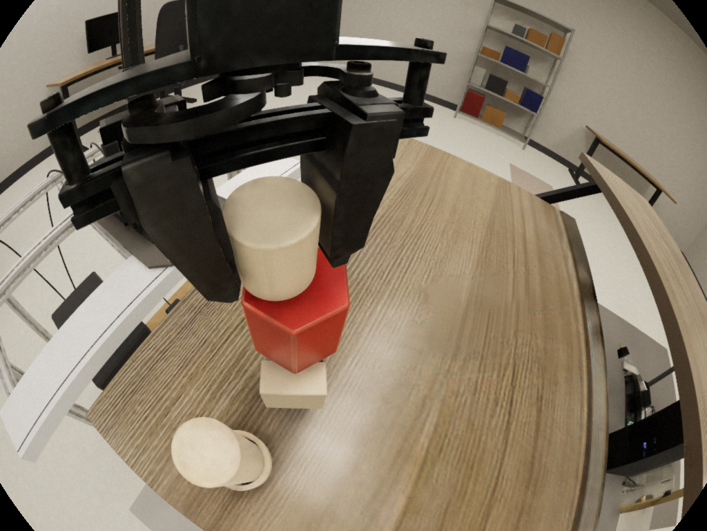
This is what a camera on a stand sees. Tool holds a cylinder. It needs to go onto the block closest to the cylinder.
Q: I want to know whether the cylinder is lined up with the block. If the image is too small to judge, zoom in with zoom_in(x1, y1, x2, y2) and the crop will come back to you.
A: zoom_in(130, 150, 380, 400)
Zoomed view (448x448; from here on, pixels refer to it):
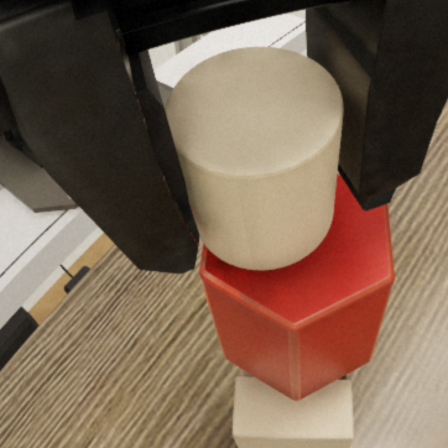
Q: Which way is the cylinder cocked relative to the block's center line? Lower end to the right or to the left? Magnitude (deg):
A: Right, 1°
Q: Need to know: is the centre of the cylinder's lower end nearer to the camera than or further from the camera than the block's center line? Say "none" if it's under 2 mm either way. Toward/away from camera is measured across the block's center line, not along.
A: Further
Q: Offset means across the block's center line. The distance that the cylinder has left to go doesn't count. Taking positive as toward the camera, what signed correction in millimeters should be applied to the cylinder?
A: +3.7 mm
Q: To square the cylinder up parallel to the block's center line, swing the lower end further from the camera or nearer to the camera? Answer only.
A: Nearer
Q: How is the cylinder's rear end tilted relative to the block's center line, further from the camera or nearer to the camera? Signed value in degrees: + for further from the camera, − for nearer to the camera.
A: -7
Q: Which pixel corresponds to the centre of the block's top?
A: (296, 230)
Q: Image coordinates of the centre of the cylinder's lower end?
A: (263, 207)
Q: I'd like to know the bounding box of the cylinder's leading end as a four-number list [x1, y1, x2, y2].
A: [194, 153, 333, 271]
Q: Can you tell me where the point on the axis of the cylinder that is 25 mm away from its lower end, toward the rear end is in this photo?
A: (254, 123)
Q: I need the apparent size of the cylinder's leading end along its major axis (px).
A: 139 px
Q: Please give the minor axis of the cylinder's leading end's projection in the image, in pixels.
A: 118 px
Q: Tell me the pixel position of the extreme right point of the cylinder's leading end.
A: (333, 205)
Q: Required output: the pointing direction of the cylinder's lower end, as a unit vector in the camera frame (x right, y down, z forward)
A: [-0.16, 0.55, 0.82]
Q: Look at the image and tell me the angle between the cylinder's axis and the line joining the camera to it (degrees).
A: 33°
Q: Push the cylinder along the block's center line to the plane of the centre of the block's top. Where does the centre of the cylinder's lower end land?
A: (263, 217)
